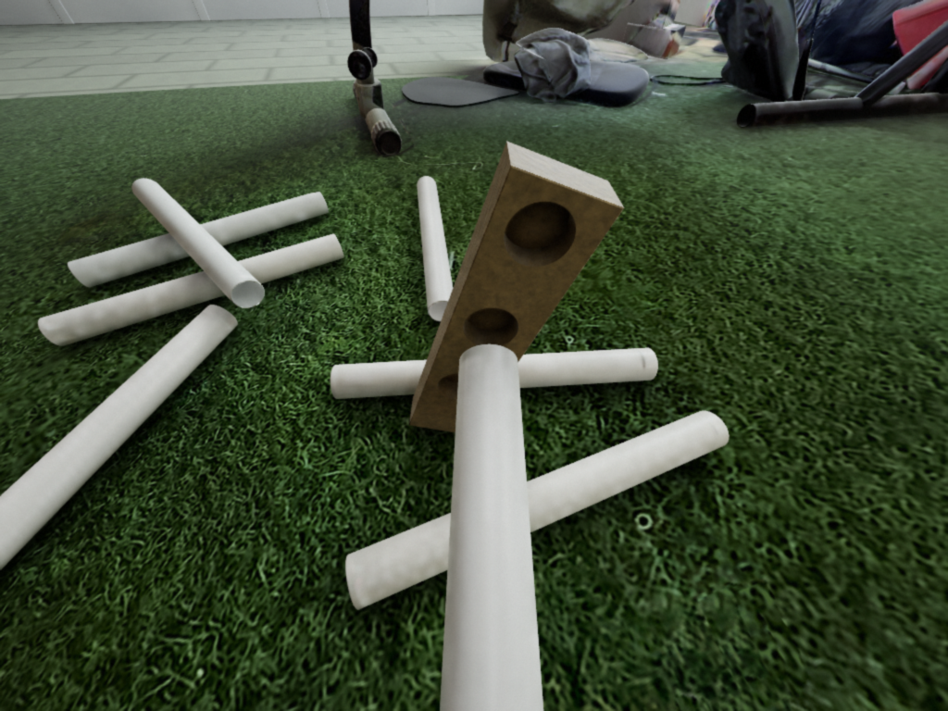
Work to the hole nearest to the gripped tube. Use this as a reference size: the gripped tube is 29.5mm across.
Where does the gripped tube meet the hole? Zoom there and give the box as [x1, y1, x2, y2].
[320, 230, 740, 650]
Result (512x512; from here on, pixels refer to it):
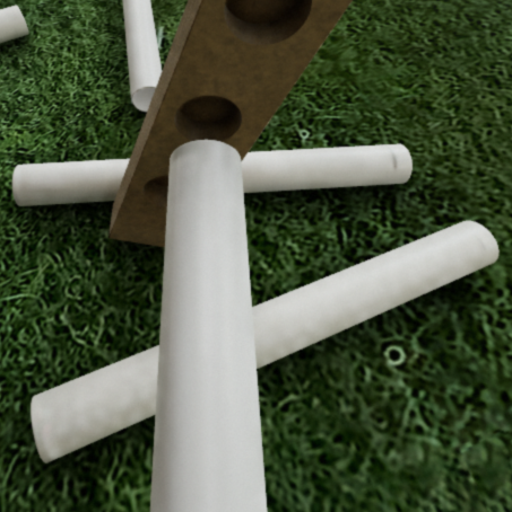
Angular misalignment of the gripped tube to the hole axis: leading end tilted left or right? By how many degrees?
Right, 1.1 deg
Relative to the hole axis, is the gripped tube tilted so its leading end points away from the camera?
No
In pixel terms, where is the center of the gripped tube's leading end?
(205, 161)
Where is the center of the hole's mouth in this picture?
(208, 120)
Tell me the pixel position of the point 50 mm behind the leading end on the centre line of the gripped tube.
(206, 278)
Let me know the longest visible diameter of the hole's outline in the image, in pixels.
67 px
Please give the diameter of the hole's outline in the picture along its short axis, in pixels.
48 px
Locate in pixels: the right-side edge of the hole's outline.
(241, 119)
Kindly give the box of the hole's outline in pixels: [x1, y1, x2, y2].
[174, 95, 241, 143]
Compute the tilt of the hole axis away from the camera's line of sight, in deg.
44.9 deg
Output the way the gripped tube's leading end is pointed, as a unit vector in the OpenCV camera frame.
[0.02, -0.79, 0.61]
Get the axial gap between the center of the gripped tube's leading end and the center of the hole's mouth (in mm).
23.8 mm
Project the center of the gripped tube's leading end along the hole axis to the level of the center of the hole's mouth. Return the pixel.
(203, 121)
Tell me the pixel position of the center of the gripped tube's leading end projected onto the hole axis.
(209, 161)
